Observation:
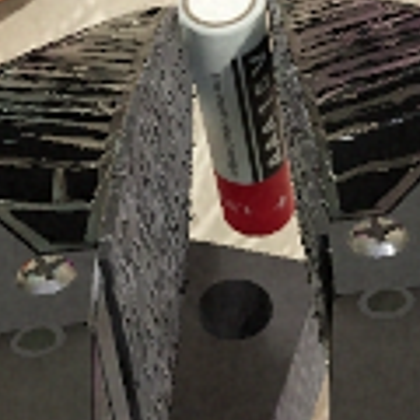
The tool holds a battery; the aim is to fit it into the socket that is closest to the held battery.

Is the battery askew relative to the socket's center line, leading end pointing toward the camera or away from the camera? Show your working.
If it were straight, the battery would be seen about 41° from end-on
It's seen about 36° from end-on
Its rear end leans 41 - 36 = 5° toward the camera, so its leading end points away from the camera
So: away
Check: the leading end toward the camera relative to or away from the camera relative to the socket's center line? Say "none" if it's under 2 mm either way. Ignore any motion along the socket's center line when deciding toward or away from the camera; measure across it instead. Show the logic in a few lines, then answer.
Leading end at (260, 213), socket at (234, 309)
Gap along the axis ≈ 25.8 mm
Pushed straight in, it lands at (267, 323)
Its miss has a component of 16.7 px toward the camera
Scale that way ≈ 5.2 px/mm
Offset = 16.7 / 5.2 = 3.2 mm
So: toward
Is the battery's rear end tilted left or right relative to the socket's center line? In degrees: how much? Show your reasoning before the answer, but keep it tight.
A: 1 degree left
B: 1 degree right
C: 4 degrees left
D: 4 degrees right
Leading end at (260, 213)
30 mm back along its center line: (234, 77)
If it were straight, that would be at (248, 59)
The difference has a component of 16.3 px left
At about 7.9 px/mm, that's 16.3 / 7.9 = 2.1 mm
Its rear end leans asin(2.1 / 30) = 4° that way, so its leading end points right
So: C
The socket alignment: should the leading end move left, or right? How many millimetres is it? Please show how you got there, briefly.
Leading end at (260, 213), socket at (234, 309)
Gap along the axis ≈ 25.8 mm
Pushed straight in, it lands at (267, 323)
Its miss has a component of 31.9 px right
Scale that way ≈ 6.43 px/mm
Offset = 31.9 / 6.43 = 5.0 mm
So: left, 5.0 mm
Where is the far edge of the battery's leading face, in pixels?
(257, 185)
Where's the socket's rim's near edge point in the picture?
(237, 340)
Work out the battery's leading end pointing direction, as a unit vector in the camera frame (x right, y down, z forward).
[0.13, 0.63, 0.76]
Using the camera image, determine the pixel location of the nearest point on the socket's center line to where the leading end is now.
(224, 199)
